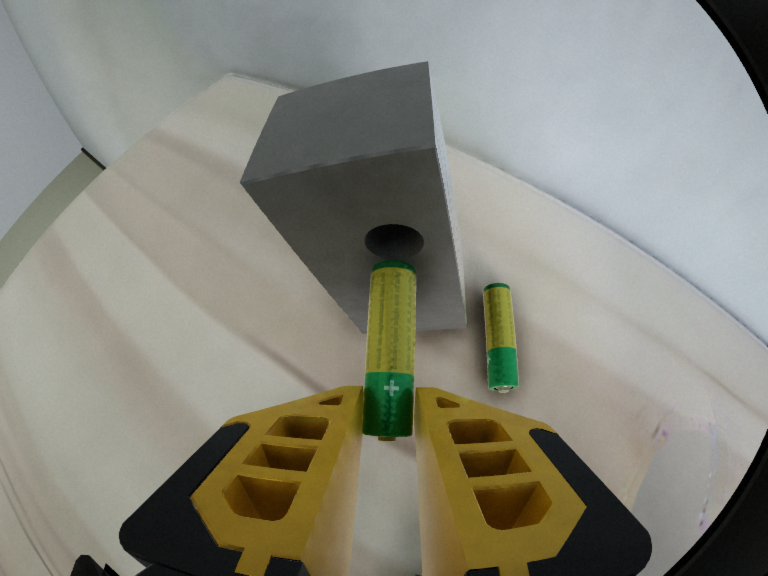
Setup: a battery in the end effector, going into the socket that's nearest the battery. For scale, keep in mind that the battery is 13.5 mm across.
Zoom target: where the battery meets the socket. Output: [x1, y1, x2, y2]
[270, 200, 560, 490]
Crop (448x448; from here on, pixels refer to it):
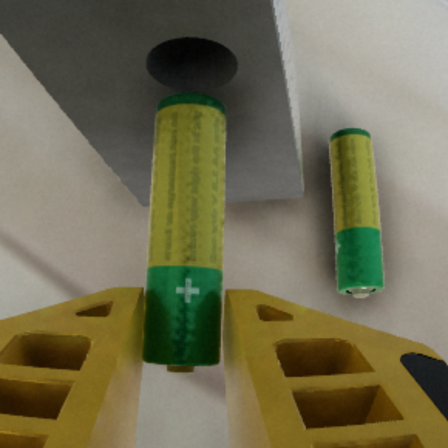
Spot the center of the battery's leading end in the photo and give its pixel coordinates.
[191, 103]
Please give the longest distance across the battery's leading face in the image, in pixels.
70 px
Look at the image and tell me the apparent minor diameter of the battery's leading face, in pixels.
29 px
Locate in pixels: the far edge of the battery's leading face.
[190, 117]
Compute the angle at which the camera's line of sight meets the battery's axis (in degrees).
66°
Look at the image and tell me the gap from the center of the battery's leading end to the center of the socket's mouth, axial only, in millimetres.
2.3 mm
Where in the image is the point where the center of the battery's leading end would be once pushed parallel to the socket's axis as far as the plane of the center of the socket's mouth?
[191, 93]
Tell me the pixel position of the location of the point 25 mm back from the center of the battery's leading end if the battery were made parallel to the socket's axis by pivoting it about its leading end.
[185, 225]
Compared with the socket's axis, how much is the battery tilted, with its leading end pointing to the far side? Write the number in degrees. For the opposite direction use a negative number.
-7
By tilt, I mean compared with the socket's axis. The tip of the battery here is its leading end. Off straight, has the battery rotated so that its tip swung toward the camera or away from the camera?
Toward the camera
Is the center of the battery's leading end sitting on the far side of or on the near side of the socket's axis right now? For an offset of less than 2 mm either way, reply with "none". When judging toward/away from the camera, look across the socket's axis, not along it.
Far side
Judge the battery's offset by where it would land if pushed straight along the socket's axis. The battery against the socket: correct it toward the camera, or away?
toward the camera
